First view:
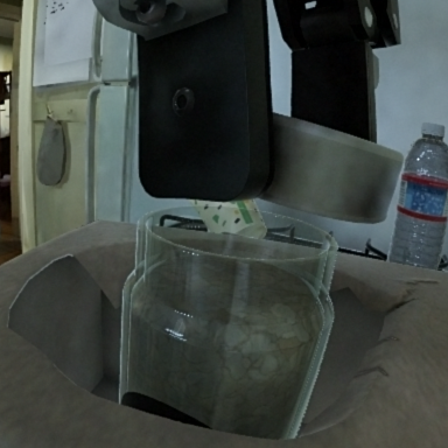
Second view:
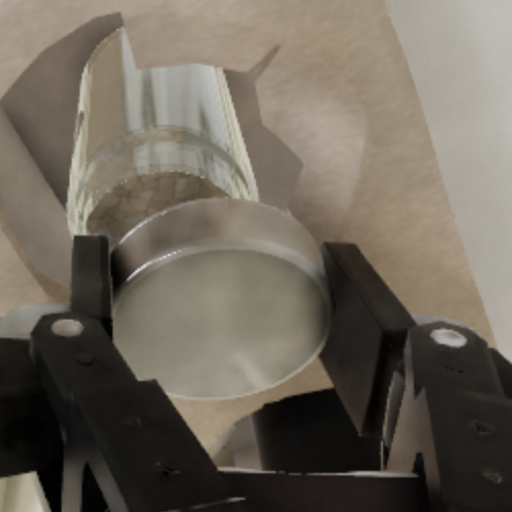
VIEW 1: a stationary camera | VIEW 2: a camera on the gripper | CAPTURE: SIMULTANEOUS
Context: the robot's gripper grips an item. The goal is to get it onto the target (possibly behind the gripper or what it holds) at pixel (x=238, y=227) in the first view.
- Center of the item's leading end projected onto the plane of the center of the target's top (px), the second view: (207, 259)

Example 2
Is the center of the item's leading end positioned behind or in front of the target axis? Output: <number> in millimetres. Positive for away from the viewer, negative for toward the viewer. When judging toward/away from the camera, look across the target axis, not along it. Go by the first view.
6.3

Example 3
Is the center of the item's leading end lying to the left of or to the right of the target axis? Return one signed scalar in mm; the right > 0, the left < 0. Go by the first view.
7.2

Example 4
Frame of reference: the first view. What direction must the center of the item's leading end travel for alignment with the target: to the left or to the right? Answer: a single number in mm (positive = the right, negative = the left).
-7.2
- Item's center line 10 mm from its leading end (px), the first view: (293, 133)
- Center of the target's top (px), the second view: (165, 246)

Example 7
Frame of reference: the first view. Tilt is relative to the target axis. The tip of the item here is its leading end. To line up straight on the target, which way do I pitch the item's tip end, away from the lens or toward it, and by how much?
Toward the lens, 3°

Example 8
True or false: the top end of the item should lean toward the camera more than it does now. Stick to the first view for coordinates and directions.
False
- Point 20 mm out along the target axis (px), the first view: (248, 121)
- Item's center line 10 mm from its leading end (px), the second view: (217, 318)

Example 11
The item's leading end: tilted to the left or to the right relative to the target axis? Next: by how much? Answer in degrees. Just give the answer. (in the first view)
9 degrees left

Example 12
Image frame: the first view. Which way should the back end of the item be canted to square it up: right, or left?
It should be canted left.
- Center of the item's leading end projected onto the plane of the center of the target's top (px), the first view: (275, 224)
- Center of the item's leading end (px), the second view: (211, 283)
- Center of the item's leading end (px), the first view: (280, 181)
